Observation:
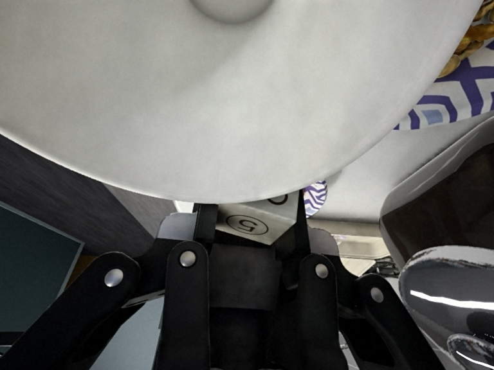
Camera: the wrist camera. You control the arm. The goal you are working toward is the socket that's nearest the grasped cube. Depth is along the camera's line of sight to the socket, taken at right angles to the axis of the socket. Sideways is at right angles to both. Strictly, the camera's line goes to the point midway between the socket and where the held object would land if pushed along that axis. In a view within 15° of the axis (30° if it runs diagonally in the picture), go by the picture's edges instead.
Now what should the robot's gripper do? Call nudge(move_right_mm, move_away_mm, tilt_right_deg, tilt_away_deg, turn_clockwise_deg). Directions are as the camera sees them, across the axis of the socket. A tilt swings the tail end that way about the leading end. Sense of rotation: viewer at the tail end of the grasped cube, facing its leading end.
nudge(0.3, -0.1, 0, 0, -10)
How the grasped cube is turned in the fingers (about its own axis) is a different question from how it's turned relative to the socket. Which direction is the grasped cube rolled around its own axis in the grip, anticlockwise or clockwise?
Clockwise
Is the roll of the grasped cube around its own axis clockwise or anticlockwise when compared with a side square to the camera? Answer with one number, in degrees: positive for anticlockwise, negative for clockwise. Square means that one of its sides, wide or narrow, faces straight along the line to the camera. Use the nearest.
+12
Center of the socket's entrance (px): (243, 217)
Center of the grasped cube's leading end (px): (247, 208)
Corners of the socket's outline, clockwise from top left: (218, 188), (270, 196), (271, 249), (210, 242)
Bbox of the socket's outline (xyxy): [210, 188, 271, 249]
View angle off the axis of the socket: 25°
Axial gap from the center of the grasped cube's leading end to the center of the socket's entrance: 10.9 mm
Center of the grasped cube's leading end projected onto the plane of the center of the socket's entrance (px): (243, 217)
